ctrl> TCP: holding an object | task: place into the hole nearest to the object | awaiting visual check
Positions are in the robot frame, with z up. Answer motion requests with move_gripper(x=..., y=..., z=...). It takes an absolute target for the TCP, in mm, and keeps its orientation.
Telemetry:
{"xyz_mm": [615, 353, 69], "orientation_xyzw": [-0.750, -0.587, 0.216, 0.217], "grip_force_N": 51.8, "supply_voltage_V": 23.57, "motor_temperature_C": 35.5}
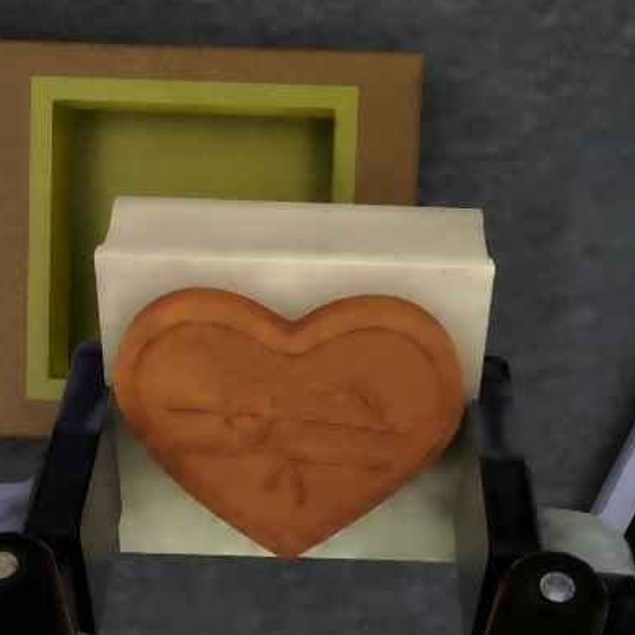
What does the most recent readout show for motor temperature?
35.5 C
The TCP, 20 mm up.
move_gripper(x=615, y=353, z=89)
